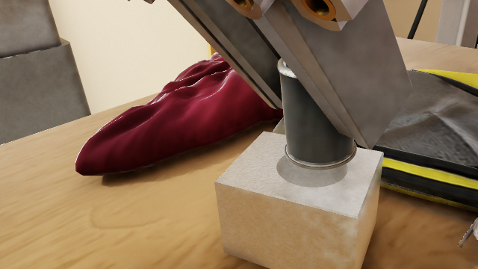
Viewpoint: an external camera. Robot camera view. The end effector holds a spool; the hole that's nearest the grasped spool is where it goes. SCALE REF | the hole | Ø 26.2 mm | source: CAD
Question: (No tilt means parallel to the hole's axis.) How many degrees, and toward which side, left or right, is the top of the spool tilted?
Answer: 3.3 degrees, left

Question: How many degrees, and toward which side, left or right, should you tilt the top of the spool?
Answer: 3.3 degrees, right

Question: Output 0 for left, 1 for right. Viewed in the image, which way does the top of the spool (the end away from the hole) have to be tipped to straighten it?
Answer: 1

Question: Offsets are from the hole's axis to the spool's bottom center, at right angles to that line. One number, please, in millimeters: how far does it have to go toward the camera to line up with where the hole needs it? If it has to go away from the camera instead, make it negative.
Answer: -3 mm

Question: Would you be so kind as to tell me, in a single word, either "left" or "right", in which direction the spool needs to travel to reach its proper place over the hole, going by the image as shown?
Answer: left

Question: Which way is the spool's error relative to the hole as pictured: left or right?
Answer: Right

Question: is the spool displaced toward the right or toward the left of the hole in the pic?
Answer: toward the right

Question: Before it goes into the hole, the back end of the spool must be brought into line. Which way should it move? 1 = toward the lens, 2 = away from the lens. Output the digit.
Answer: 2
